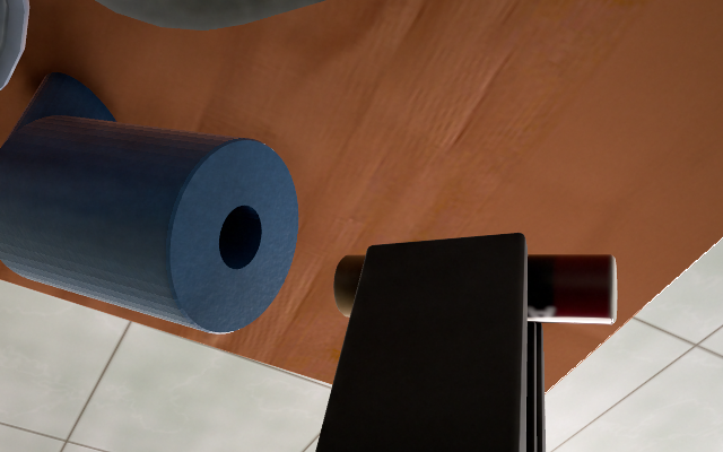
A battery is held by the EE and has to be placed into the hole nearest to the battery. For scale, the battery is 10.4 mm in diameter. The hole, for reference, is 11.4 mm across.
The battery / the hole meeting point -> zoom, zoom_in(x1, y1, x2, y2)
zoom_in(190, 170, 430, 410)
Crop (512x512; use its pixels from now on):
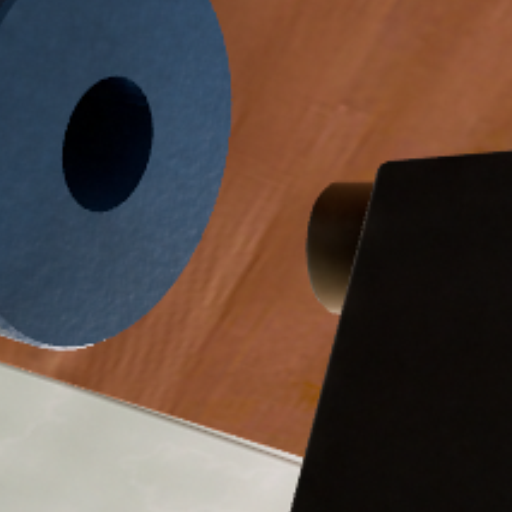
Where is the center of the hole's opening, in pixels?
(109, 144)
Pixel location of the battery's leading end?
(315, 246)
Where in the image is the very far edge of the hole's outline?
(150, 154)
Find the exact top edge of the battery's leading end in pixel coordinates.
(317, 185)
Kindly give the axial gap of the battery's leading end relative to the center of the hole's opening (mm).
18.2 mm
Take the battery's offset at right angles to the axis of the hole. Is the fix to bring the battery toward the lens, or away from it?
Toward the lens, 5.4 mm.
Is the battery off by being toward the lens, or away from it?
Away from the lens, 5.4 mm.
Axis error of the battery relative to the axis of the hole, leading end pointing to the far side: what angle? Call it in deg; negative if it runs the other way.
-7
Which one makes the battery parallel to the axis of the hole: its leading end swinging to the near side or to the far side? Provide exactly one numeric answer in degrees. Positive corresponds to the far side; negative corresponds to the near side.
7
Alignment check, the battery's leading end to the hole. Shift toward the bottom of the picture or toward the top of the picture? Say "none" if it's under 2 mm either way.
Up
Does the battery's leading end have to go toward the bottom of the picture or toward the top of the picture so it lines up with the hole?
Up
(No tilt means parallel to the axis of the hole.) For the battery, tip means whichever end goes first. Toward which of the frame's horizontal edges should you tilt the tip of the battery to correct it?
Toward the top edge
